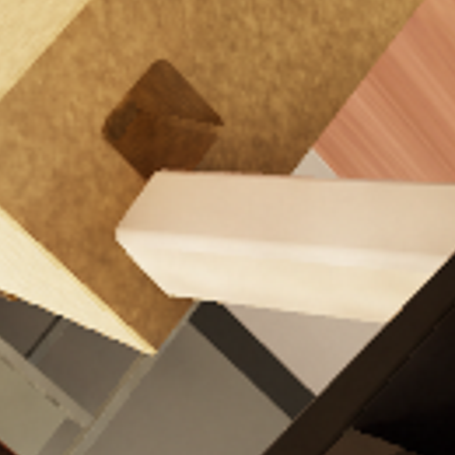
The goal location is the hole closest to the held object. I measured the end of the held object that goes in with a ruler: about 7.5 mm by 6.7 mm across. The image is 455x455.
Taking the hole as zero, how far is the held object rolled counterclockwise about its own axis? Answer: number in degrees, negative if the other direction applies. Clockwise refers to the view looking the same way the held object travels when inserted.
-1
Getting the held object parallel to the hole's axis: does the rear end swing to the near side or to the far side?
near side
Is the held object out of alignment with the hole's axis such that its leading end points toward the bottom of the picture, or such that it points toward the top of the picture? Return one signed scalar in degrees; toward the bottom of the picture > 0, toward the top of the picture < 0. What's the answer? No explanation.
7
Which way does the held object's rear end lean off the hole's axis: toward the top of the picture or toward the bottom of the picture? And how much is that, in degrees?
up, 7°
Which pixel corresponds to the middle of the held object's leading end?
[159, 231]
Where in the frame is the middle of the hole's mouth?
[164, 128]
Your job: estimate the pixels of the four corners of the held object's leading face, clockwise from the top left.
[155, 164], [211, 228], [164, 298], [103, 235]
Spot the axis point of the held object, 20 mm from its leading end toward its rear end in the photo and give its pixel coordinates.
[356, 253]
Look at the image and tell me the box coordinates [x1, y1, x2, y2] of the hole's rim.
[95, 52, 228, 202]
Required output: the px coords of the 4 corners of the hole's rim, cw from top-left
[161, 52], [228, 125], [167, 202], [95, 130]
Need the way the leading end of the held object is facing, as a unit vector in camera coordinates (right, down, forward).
[-0.77, 0.04, 0.64]
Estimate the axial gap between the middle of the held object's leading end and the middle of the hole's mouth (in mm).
2 mm
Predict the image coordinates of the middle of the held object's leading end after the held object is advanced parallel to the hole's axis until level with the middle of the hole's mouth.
[145, 227]
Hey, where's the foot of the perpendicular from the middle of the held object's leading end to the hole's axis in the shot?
[178, 131]
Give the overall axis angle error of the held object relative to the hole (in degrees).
10°
